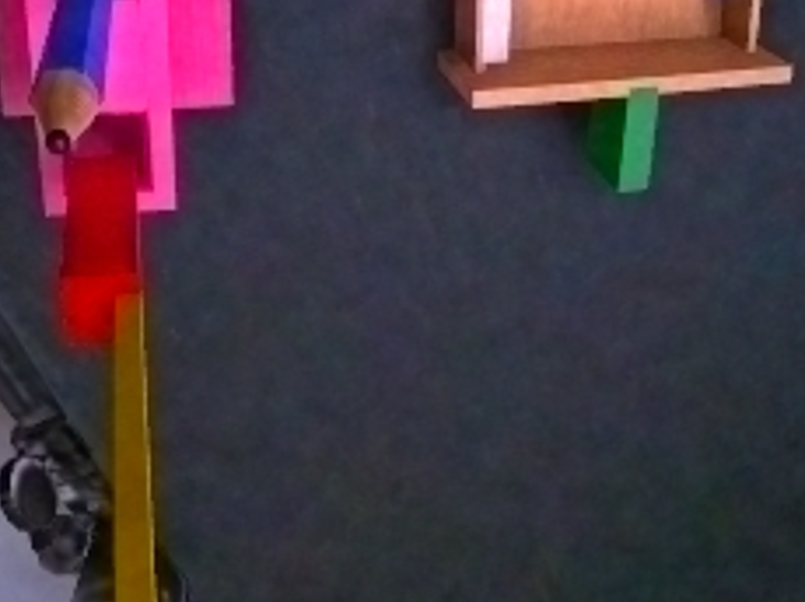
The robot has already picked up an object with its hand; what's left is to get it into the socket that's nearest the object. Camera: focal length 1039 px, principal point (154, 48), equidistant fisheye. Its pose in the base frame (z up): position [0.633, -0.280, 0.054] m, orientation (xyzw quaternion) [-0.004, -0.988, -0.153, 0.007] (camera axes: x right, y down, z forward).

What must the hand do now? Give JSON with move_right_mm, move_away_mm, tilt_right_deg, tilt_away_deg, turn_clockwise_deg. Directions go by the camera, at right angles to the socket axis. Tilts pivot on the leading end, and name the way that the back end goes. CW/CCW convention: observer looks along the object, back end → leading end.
{"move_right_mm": -0.3, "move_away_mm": -3.3, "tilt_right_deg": -1, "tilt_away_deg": 1, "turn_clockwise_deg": 1}

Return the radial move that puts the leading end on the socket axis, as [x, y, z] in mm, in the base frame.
[0.1, -3.3, 0.0]

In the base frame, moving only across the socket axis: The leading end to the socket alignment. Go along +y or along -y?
-y
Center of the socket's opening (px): (106, 152)
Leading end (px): (105, 184)
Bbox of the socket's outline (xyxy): [59, 110, 151, 194]
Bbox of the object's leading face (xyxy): [71, 153, 138, 214]
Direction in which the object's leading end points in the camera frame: [-0.03, -0.28, 0.96]
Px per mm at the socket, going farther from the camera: 3.6
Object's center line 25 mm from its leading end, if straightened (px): (102, 232)
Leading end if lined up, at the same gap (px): (104, 171)
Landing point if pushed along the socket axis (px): (106, 164)
